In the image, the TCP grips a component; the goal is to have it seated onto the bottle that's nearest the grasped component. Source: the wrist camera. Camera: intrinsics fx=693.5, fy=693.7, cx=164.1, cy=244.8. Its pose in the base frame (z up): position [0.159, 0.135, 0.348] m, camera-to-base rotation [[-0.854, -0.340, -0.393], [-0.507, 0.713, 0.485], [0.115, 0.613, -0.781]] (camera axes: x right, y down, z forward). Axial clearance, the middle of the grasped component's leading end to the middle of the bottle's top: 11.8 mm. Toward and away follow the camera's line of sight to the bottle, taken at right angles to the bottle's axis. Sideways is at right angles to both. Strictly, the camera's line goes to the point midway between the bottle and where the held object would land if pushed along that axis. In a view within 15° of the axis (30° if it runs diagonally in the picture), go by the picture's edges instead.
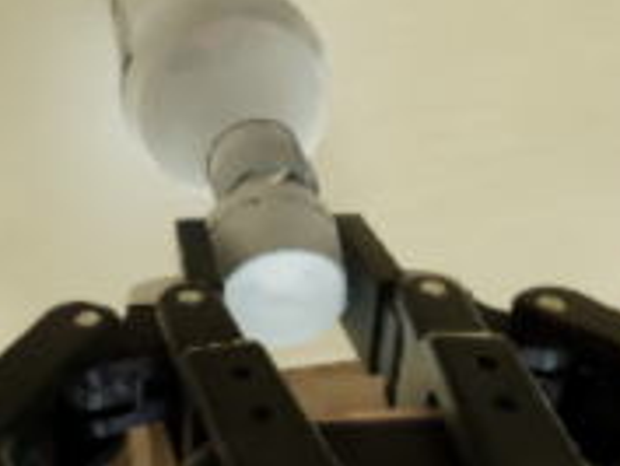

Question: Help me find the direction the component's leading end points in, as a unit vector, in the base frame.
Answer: [-0.06, -0.04, -1.00]
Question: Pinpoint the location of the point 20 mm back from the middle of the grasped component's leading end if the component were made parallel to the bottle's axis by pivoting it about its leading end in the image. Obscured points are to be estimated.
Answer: [287, 291]
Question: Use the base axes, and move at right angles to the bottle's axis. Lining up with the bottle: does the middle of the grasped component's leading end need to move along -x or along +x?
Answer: -x
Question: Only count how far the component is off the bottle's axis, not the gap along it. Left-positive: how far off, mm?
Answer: 4 mm
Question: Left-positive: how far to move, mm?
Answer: -4 mm
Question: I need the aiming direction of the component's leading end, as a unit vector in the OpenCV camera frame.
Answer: [-0.04, -0.62, 0.78]
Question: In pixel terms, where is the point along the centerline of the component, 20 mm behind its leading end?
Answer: [280, 292]
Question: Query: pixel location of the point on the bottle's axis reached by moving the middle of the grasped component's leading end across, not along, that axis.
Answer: [282, 232]
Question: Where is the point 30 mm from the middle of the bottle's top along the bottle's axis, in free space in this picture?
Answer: [302, 281]
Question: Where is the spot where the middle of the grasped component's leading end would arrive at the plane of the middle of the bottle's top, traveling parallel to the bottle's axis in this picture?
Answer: [255, 208]
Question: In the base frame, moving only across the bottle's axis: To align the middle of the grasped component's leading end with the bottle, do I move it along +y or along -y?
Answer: -y
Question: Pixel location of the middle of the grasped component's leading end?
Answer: [266, 236]
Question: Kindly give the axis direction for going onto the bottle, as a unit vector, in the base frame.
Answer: [0.00, 0.00, -1.00]
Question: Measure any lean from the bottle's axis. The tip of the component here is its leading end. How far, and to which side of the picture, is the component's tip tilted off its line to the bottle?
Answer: 4° to the right
